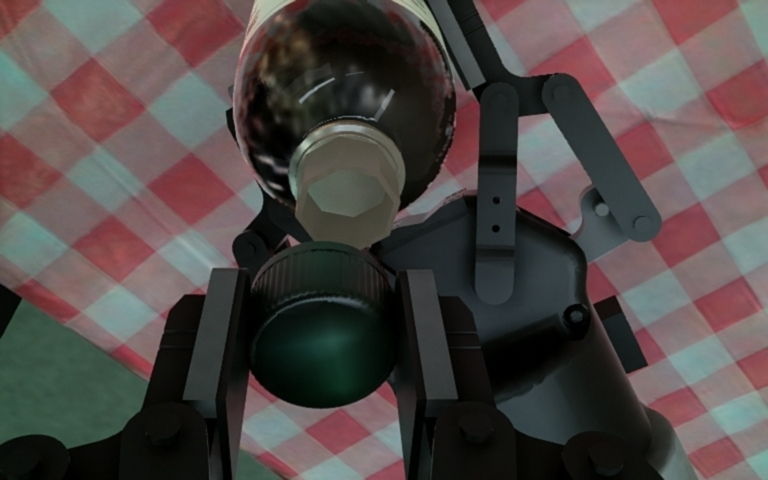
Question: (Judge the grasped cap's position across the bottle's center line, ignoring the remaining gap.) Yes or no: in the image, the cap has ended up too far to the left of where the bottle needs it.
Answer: Yes
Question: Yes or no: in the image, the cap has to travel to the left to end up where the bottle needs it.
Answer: No
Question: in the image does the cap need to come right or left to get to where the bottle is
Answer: right
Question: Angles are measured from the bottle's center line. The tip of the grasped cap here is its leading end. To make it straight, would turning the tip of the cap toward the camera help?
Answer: Yes
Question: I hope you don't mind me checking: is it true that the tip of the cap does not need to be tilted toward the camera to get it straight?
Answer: No
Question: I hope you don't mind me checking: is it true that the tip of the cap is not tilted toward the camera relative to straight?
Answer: Yes
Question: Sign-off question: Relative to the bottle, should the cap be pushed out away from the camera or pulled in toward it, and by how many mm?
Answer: In toward the camera, 6 mm
